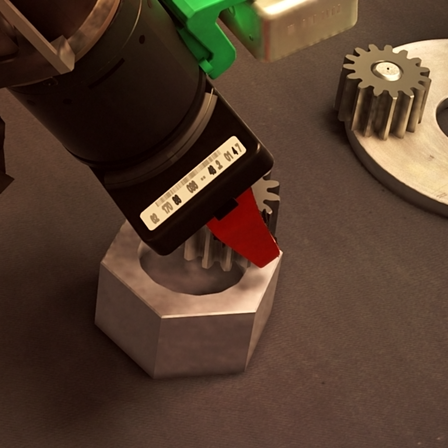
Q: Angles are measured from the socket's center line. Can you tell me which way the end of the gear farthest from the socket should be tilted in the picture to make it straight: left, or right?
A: Right
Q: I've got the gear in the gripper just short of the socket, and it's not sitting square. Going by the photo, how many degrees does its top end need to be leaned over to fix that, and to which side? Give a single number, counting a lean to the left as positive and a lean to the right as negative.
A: -2°
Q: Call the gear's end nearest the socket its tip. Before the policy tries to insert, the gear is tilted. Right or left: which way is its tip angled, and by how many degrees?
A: Right, 2 degrees
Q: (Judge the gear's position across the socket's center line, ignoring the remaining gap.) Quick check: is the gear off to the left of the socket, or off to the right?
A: It's off to the right.
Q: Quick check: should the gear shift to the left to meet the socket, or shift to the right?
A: It should shift to the left.
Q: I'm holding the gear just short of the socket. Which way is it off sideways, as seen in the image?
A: Right.
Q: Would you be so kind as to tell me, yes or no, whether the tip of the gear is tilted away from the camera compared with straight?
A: Yes
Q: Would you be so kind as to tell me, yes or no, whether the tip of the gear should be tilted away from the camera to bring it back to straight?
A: No
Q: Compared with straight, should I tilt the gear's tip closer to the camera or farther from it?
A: Closer to the camera.
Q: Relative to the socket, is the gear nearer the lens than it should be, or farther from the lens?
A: Farther
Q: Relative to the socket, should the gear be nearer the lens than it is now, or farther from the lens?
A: Nearer
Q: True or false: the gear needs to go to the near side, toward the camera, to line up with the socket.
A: True
